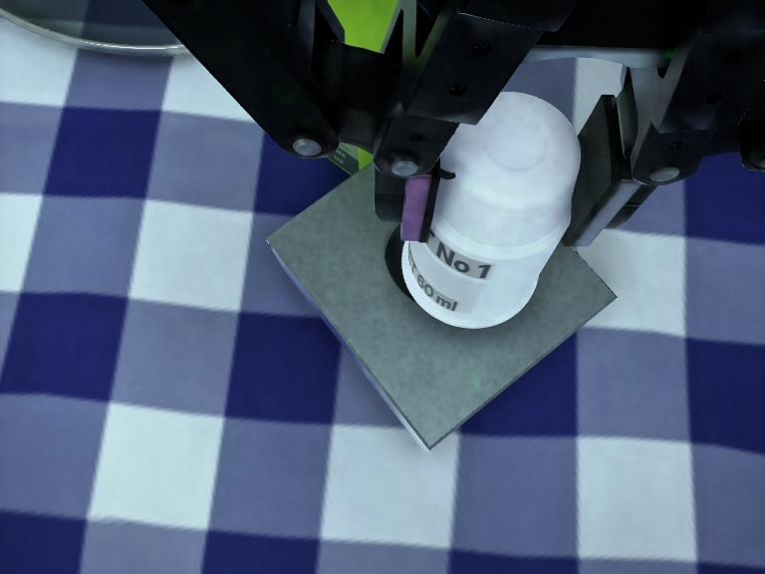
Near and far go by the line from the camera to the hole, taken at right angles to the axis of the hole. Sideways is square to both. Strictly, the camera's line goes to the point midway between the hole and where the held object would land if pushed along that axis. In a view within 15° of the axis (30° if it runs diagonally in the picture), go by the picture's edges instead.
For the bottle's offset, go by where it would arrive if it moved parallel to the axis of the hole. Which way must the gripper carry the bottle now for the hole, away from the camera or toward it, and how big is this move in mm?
Away from the camera, 5.2 mm.
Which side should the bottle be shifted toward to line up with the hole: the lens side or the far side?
the far side
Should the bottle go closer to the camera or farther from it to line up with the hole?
Farther
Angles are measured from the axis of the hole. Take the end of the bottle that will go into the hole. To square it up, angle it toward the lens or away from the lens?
Away from the lens
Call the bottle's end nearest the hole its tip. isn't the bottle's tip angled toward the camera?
yes
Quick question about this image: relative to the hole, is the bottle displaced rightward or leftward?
It's displaced rightward.
